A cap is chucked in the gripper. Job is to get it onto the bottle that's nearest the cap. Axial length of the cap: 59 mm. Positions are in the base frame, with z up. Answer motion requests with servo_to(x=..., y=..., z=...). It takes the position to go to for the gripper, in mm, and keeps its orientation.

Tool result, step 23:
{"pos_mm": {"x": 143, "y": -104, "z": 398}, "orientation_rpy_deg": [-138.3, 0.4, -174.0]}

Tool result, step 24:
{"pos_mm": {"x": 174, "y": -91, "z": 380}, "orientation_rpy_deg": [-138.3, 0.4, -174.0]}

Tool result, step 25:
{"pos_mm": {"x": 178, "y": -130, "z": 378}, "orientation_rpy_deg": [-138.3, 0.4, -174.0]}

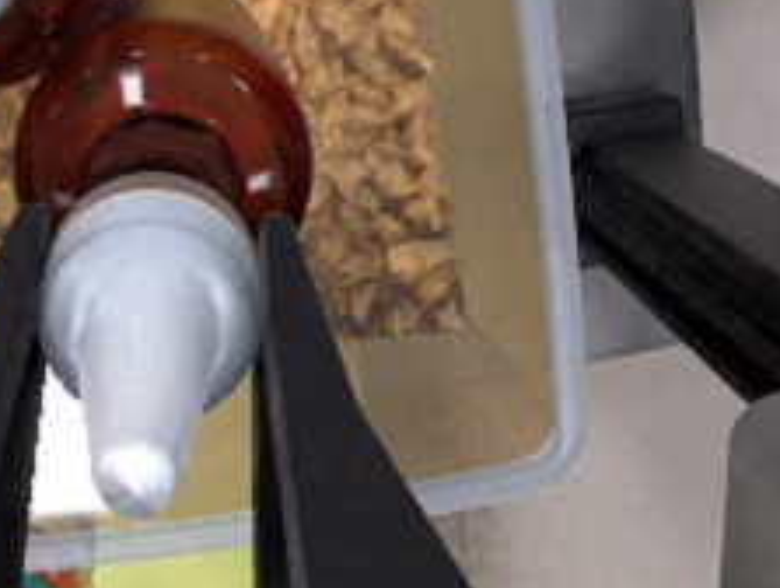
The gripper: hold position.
servo_to(x=178, y=-130, z=378)

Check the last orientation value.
[-138.3, 0.4, -174.0]

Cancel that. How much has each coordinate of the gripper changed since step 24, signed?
{"x": 4, "y": -39, "z": -2}
